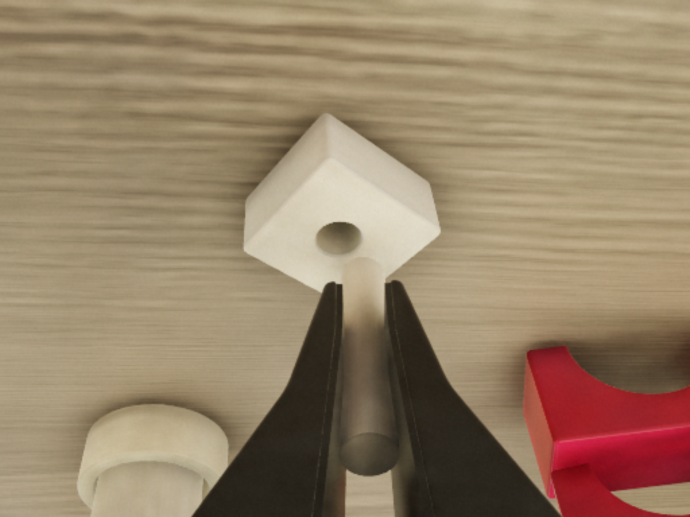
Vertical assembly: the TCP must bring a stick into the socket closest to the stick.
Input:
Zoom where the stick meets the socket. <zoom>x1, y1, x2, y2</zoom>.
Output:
<zoom>250, 190, 530, 470</zoom>
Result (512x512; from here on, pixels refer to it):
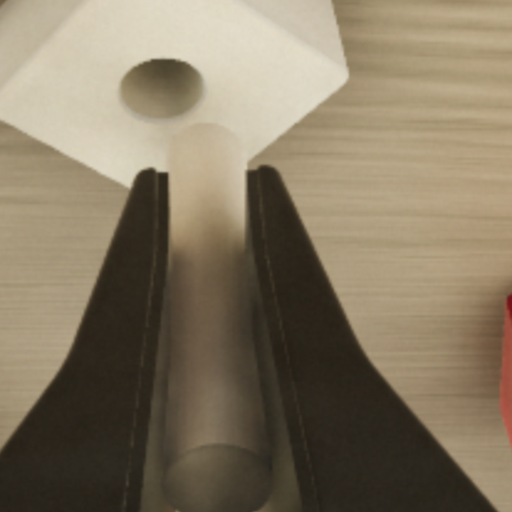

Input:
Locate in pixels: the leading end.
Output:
[204, 156]

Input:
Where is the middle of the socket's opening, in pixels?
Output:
[162, 93]

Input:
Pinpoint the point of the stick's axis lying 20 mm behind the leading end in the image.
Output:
[209, 266]

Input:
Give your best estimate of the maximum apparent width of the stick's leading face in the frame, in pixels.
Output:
82

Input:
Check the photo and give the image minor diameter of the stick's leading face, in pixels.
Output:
68

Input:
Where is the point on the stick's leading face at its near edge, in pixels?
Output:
[202, 121]

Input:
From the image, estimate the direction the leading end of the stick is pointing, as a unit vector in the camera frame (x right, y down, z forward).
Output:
[0.00, -0.52, 0.85]

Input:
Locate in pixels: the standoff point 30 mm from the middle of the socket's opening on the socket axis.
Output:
[180, 305]

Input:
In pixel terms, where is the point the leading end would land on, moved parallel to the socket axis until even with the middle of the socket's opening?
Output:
[200, 120]

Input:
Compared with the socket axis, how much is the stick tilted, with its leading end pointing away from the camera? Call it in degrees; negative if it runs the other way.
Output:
12

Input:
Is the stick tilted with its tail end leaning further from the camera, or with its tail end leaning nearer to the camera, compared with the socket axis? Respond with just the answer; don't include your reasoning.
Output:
nearer

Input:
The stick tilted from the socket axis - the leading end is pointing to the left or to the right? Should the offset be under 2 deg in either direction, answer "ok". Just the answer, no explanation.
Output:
right

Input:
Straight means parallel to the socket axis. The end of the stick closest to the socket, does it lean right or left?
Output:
It leans right.

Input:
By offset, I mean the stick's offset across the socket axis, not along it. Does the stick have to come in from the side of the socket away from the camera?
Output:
Yes

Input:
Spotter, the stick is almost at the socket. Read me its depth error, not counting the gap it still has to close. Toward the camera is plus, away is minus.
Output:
-4.6 mm
